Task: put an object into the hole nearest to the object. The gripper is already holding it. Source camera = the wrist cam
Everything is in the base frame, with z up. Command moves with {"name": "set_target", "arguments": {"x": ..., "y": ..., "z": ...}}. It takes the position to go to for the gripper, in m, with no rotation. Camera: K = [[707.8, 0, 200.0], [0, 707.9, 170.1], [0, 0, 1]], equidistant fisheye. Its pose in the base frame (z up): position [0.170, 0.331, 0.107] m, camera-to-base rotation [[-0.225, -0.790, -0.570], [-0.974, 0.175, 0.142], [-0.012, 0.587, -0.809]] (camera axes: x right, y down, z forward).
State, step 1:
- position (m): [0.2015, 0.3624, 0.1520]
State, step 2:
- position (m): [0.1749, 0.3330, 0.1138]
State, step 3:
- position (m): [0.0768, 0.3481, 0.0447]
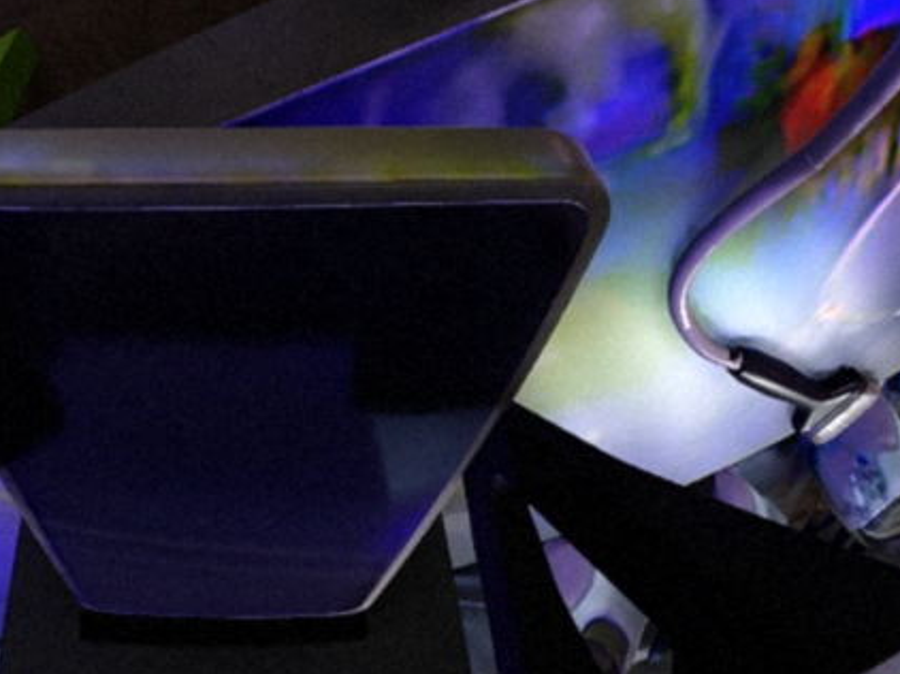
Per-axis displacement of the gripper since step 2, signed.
[-0.0981, 0.0151, -0.0691]
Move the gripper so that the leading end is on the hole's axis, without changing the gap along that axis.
{"name": "set_target", "arguments": {"x": 0.0768, "y": 0.3482, "z": 0.0521}}
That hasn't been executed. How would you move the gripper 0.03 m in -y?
{"name": "set_target", "arguments": {"x": 0.0768, "y": 0.3181, "z": 0.0447}}
